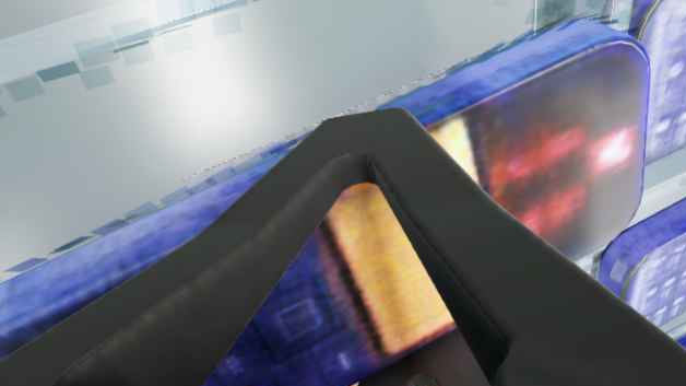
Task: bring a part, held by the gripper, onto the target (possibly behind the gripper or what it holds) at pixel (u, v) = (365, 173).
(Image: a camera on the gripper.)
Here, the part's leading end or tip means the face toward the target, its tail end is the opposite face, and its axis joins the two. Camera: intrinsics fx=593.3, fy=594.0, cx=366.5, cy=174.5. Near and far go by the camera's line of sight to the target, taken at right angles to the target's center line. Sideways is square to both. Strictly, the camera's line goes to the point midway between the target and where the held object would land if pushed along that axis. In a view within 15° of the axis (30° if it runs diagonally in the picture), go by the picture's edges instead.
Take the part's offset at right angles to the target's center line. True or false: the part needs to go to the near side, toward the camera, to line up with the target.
False
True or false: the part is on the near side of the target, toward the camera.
True
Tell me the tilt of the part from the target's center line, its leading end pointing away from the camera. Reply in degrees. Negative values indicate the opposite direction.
4
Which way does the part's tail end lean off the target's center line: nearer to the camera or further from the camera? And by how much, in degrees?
nearer, 4°
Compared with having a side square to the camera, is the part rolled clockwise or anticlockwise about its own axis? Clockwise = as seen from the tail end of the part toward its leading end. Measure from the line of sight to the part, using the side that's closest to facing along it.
clockwise
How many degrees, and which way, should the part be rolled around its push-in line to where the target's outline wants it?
2° clockwise.
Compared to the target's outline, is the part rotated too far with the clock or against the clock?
against
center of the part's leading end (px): (369, 216)
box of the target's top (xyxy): [180, 45, 504, 290]
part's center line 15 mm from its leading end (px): (402, 261)
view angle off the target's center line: 44°
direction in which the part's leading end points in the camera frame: [-0.40, -0.50, 0.77]
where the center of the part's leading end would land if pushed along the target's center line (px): (338, 169)
